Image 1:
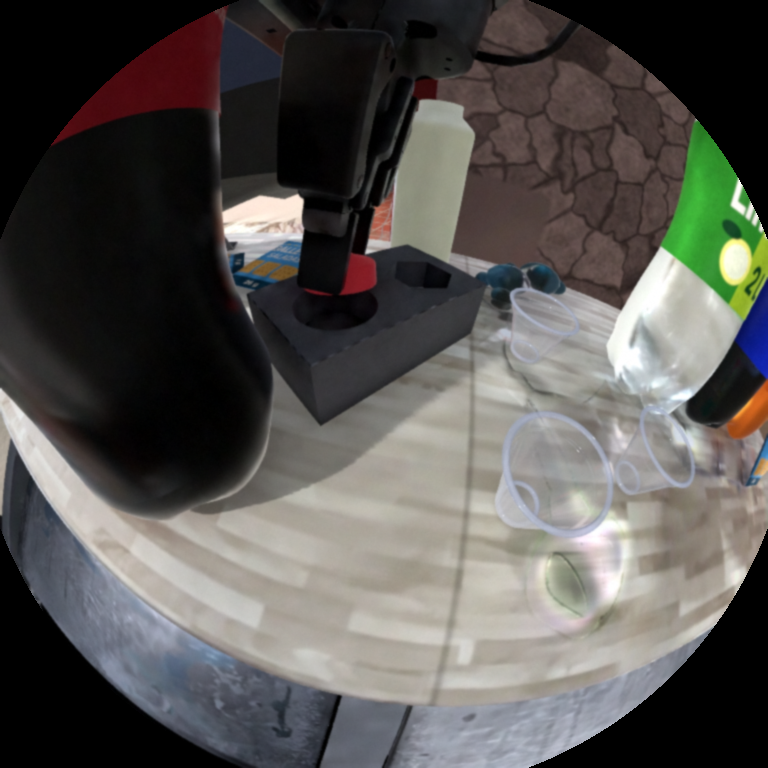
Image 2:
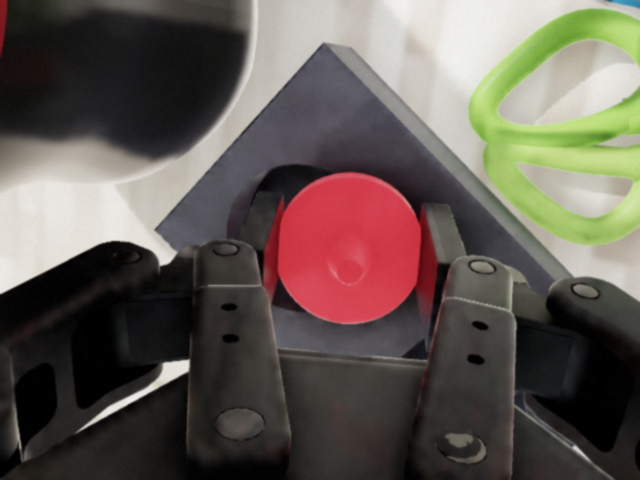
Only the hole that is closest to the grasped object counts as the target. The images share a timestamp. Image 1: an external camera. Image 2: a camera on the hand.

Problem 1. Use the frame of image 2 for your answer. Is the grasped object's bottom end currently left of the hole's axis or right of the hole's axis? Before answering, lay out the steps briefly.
Leading end at [348, 244], hole at [298, 240]
Gap along the axis ≈ 3.9 mm
Pushed straight in, it lands at [351, 241]
Its miss has a component of 52.9 px right
Scale that way ≈ 3.47 px/mm
Offset = 52.9 / 3.47 = 15.2 mm
Answer: Right
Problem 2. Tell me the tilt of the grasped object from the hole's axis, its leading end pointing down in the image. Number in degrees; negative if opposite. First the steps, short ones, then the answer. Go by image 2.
Leading end at [348, 244]
30 mm back along its center line: [349, 269]
If it were straight, that would be at [325, 277]
The difference has a component of 9.0 px up in the image
At about 4.15 px/mm, that's 9.0 / 4.15 = 2.2 mm
Its back end leans asin(2.2 / 30) = 4° that way, so its leading end points down in the image
Answer: 4
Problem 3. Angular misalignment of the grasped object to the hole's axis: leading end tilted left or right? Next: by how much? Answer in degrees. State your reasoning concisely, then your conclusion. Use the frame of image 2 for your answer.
Leading end at [348, 244]
30 mm back along its center line: [349, 269]
If it were straight, that would be at [325, 277]
The difference has a component of 23.1 px right
At about 4.28 px/mm, that's 23.1 / 4.28 = 5.4 mm
Its back end leans asin(5.4 / 30) = 10° that way, so its leading end points left
Answer: Left, 10°
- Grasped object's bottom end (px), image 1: [339, 283]
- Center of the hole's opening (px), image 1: [335, 304]
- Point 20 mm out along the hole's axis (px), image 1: [334, 268]
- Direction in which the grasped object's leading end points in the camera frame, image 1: [-0.02, 0.79, 0.61]
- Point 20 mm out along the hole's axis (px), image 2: [279, 259]
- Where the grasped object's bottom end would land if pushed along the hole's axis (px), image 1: [339, 289]
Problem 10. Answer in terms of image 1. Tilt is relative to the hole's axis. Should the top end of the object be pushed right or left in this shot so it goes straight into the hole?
Right.
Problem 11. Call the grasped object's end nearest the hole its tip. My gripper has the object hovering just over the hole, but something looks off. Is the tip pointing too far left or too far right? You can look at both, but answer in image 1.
Too far right.
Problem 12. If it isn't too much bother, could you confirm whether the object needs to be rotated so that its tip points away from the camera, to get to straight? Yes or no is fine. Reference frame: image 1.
Yes
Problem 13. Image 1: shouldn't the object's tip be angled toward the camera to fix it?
no
